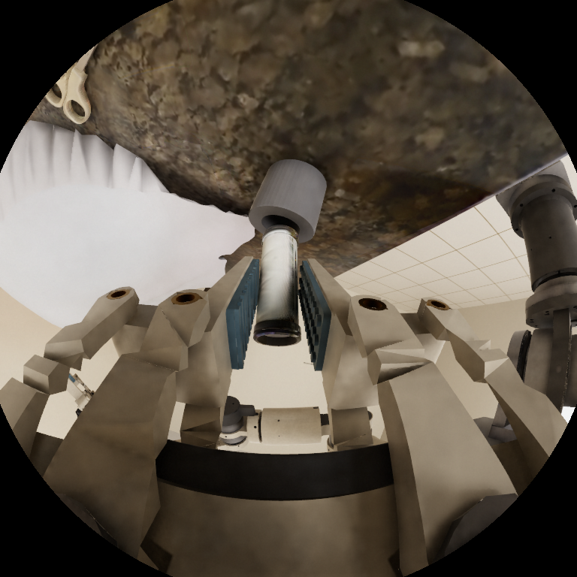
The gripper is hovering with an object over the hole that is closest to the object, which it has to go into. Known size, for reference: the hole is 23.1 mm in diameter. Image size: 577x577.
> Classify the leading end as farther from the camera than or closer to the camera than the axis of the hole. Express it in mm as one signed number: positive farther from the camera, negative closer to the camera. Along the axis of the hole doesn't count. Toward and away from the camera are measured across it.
-1

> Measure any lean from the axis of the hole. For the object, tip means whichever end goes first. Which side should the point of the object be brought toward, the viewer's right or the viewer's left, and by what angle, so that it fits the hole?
The viewer's right, 11°

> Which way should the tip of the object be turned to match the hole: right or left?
Right

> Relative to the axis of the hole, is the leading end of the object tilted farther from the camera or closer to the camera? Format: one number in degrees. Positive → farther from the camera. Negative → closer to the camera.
20
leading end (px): (280, 237)
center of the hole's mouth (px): (280, 226)
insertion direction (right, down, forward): [0.27, -0.94, 0.23]
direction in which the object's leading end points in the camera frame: [0.00, -0.86, 0.52]
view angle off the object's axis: 45 degrees
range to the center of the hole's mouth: 12.5 cm
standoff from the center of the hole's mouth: 7 mm
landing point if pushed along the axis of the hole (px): (284, 227)
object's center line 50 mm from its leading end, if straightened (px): (253, 324)
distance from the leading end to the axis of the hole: 2 mm
